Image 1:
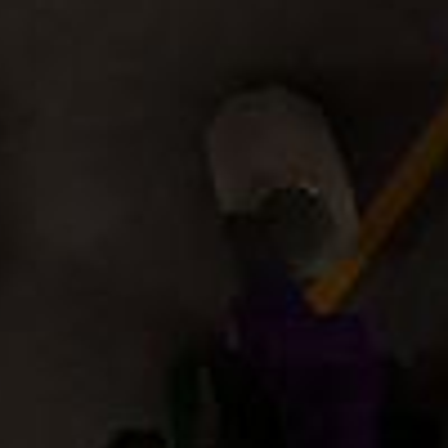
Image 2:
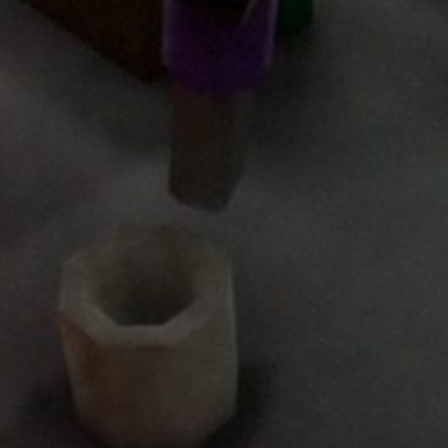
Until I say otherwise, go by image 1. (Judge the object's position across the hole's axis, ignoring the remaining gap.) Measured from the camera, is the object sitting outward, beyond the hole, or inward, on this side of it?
Inward

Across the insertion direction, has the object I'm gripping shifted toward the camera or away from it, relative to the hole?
It has shifted toward the camera.

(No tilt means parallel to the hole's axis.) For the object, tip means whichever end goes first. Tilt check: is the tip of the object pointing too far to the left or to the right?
left

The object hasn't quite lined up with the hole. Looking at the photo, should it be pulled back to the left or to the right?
It should be pulled back to the right.

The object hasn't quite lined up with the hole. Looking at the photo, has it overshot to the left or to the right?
It has overshot to the left.

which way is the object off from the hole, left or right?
left

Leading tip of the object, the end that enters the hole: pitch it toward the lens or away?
Toward the lens

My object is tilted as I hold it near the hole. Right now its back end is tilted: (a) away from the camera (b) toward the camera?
b

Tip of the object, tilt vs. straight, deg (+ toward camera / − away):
-7°
